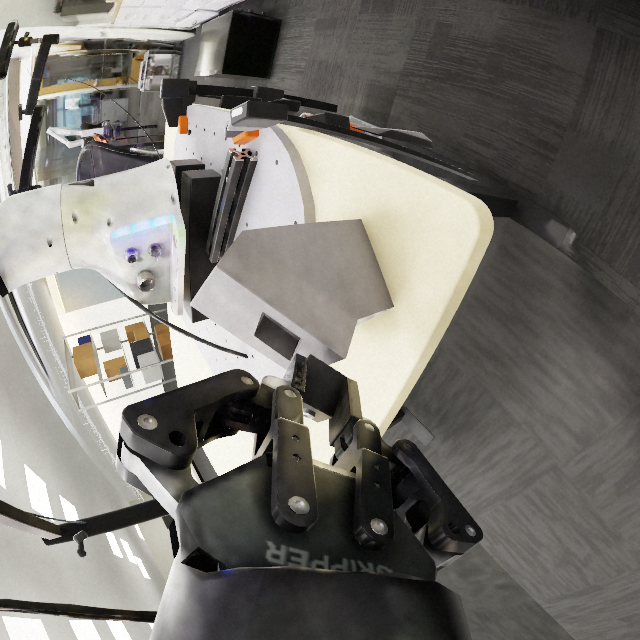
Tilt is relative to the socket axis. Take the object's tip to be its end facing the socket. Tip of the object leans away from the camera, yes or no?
No
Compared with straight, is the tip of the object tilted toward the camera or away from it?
The tip is tilted 6° toward the camera.
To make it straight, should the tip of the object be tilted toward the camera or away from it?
The tip should be tilted 6° away from the camera.
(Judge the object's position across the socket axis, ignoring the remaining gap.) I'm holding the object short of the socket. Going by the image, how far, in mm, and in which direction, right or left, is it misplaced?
30.9 mm, right
